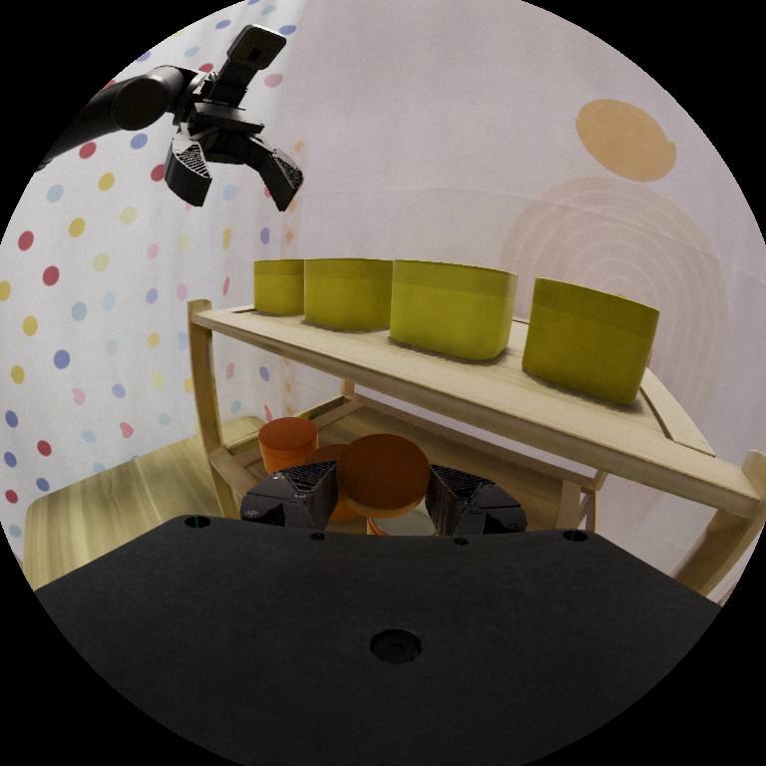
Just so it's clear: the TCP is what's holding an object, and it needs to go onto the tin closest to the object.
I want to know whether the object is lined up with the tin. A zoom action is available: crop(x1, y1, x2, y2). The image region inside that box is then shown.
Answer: crop(260, 380, 510, 630)
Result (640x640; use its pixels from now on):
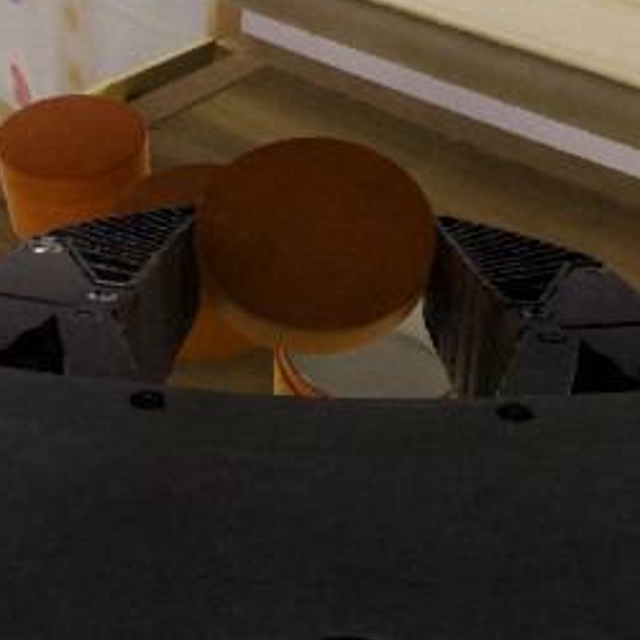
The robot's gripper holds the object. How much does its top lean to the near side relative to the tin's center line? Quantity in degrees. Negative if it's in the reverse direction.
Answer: 15
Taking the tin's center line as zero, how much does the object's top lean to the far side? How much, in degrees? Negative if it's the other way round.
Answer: -15
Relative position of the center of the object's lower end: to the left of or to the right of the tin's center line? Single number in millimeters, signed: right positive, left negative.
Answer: -17.8
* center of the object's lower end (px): (314, 252)
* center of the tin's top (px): (381, 330)
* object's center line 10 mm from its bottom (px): (315, 227)
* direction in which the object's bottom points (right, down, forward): [-0.03, 0.79, 0.61]
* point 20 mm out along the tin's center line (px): (391, 274)
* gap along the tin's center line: 25.6 mm
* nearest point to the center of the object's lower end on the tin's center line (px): (394, 256)
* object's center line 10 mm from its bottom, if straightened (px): (316, 218)
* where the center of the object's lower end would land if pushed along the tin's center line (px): (308, 327)
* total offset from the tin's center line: 17.9 mm
